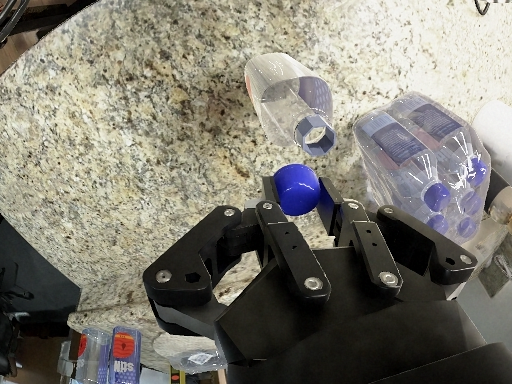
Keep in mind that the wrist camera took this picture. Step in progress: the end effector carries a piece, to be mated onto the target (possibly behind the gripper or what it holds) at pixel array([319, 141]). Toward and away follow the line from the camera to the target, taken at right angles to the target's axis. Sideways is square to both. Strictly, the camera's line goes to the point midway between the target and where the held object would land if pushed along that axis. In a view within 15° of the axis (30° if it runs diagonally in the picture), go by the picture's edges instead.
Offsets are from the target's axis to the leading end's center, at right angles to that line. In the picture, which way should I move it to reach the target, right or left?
right
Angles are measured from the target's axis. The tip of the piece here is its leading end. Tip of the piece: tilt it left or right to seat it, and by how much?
Left by 7°
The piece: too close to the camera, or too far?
Too far
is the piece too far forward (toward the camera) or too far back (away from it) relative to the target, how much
too far back, 5 mm
